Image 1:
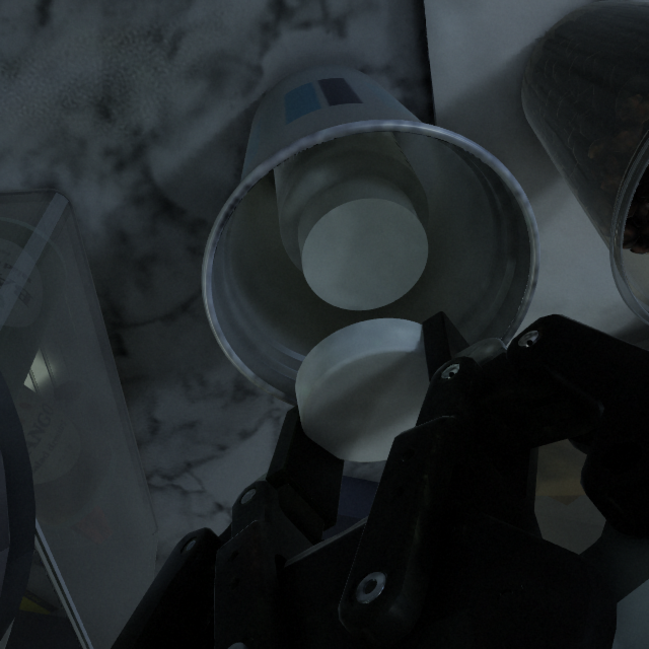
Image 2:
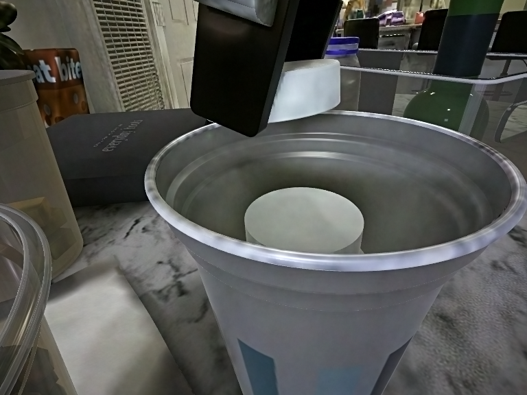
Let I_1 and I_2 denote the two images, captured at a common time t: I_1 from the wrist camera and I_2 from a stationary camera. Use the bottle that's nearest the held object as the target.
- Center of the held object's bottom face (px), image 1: [373, 378]
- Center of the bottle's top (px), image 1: [365, 257]
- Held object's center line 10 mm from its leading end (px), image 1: [380, 403]
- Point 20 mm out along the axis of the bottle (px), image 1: [376, 292]
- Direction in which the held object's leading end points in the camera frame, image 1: [-0.15, -0.63, 0.76]
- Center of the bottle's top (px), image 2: [302, 214]
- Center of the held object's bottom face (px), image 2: [271, 107]
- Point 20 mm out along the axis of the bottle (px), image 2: [304, 161]
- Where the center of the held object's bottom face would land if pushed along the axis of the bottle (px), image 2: [274, 187]
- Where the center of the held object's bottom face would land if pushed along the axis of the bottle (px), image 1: [357, 316]

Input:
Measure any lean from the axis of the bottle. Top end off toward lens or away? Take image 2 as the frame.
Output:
away

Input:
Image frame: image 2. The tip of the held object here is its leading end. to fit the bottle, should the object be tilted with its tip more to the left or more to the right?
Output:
left

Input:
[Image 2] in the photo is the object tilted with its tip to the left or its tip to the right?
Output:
right

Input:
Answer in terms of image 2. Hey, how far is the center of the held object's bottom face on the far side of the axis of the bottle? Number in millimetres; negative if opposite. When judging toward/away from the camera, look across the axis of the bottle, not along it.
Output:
20

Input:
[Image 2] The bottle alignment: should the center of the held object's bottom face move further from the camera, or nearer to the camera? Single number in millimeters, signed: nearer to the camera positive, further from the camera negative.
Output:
20

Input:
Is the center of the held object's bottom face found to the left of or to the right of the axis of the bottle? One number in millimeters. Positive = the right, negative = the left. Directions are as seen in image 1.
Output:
-8
